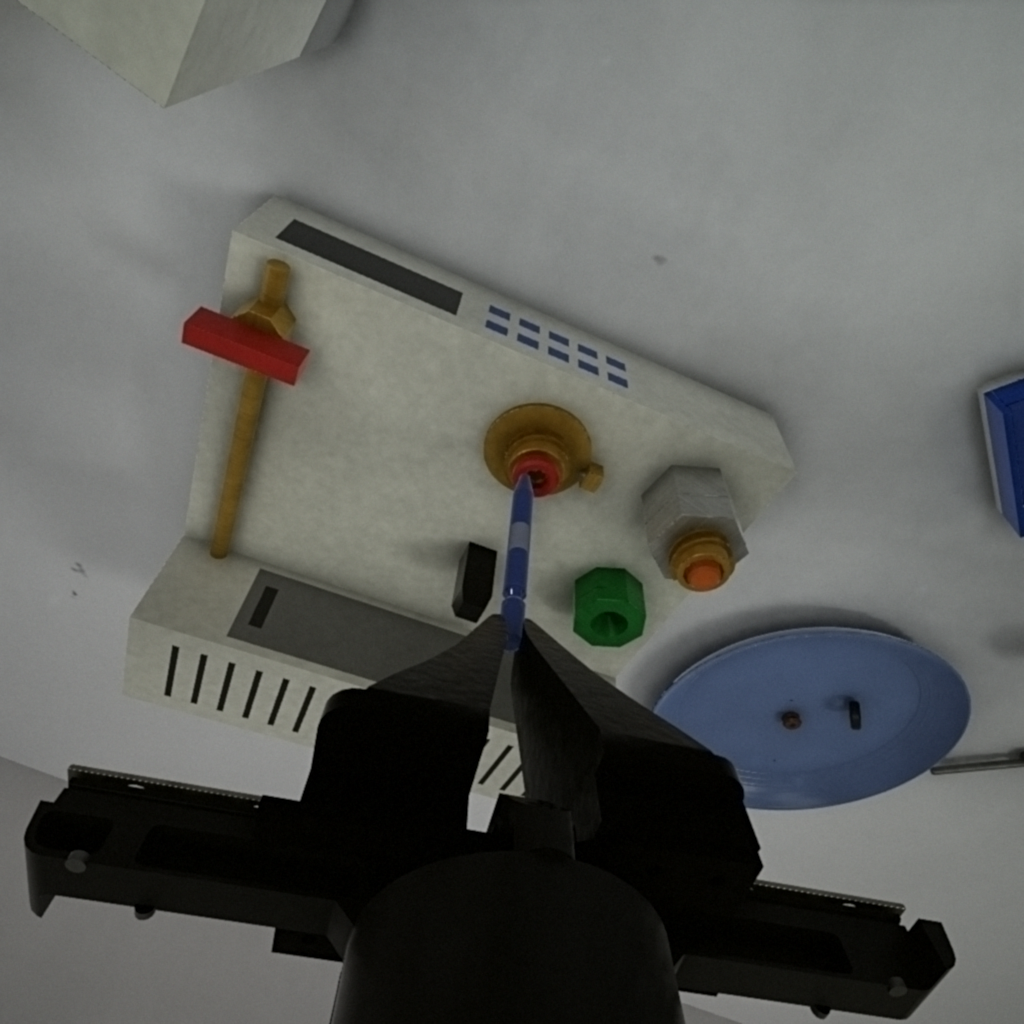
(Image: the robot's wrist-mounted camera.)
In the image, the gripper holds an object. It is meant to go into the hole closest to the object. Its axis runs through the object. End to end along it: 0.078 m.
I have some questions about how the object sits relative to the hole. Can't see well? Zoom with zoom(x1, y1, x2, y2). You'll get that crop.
zoom(470, 420, 580, 530)
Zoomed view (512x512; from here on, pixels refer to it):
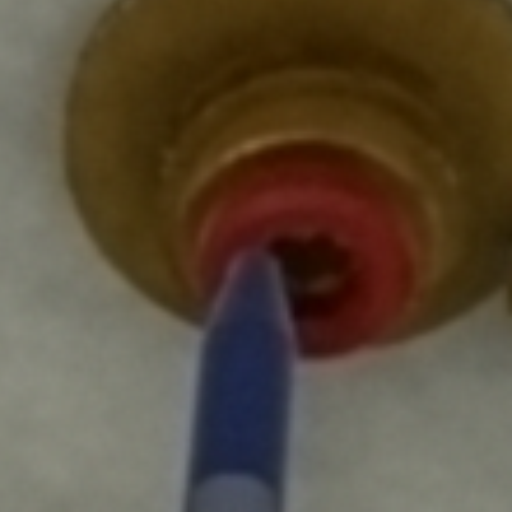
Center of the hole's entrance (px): [305, 284]
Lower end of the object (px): [255, 264]
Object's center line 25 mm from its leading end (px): [236, 478]
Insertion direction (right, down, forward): [0.06, -0.63, 0.77]
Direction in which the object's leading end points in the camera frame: [0.07, -0.68, 0.73]
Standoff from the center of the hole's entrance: 2.2 mm
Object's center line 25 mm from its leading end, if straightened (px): [239, 461]
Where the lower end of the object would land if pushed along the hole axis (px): [256, 248]
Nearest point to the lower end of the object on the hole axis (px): [304, 301]
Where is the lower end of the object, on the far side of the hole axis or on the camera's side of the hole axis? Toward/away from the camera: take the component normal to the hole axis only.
Camera's side
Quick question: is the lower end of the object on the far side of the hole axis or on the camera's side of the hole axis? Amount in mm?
Camera's side, 3.4 mm
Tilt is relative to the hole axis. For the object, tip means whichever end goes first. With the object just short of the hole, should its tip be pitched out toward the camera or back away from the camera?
Back away from the camera
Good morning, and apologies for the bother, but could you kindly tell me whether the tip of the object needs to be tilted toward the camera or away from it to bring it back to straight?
Away
